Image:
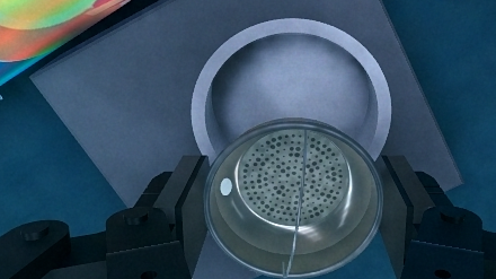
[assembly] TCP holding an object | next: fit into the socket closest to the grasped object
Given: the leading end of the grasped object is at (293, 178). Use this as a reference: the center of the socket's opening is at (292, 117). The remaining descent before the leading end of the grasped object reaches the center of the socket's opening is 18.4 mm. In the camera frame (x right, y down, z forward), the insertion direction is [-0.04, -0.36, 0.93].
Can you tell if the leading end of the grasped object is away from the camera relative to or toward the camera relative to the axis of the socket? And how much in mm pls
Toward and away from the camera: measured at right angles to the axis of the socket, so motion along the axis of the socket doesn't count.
Away, 12.6 mm
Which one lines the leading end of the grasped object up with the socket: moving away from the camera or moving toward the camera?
Toward
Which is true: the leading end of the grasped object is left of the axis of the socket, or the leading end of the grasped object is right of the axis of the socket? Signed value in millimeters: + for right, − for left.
-0.9
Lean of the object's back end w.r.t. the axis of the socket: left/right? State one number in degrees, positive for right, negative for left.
-1
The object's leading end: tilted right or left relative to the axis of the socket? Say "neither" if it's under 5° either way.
neither
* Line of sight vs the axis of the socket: 23°
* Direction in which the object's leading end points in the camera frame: [-0.02, -0.37, 0.93]
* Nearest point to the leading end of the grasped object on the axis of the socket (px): (293, 141)
